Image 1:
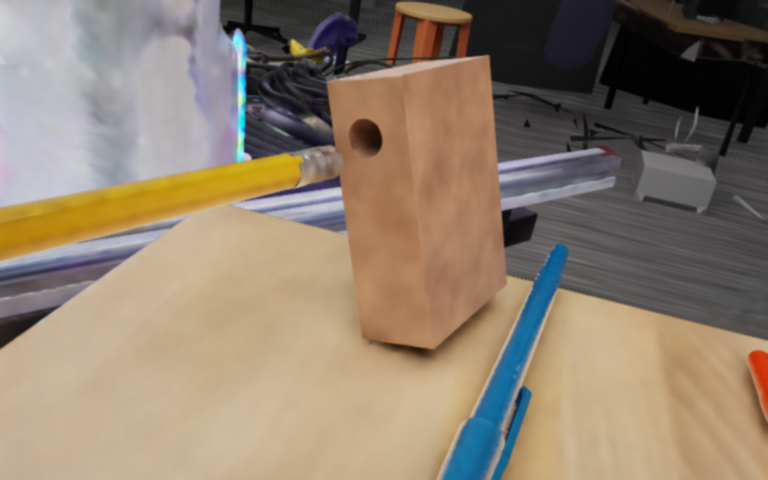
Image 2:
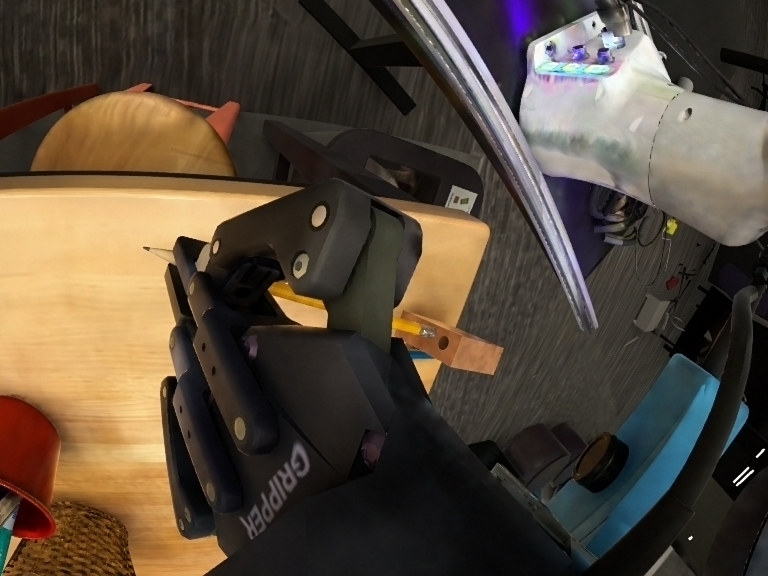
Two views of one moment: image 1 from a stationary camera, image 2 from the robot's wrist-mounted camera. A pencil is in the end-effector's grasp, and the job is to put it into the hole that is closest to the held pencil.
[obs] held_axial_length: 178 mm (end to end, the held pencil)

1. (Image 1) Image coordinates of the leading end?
[329, 162]
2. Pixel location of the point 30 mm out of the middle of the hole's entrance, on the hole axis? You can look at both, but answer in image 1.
[285, 165]
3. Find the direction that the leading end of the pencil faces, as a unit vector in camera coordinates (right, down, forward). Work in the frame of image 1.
[0.54, -0.22, 0.82]
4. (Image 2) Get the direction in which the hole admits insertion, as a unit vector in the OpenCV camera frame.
[0.78, 0.27, 0.57]
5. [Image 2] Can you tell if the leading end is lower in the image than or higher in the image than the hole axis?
Higher
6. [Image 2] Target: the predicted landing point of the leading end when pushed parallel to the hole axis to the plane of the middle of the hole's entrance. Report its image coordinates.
[442, 335]
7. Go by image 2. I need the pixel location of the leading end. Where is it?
[431, 333]
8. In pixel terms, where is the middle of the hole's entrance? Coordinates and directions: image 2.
[443, 342]
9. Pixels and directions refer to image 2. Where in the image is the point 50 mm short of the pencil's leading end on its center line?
[374, 317]
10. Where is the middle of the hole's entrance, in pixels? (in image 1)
[365, 138]
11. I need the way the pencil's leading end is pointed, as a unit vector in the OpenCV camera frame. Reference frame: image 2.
[0.73, 0.26, 0.63]
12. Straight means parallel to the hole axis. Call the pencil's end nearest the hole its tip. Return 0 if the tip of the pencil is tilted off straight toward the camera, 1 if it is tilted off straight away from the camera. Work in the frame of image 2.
1
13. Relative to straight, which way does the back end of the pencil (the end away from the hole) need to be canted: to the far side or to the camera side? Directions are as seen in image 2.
Far side
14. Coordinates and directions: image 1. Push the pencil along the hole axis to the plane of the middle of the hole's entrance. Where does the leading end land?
[353, 153]
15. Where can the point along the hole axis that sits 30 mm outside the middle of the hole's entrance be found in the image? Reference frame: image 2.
[410, 334]
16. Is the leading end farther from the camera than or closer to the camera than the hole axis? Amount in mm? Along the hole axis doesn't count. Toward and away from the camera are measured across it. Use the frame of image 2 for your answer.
Farther, 3.0 mm
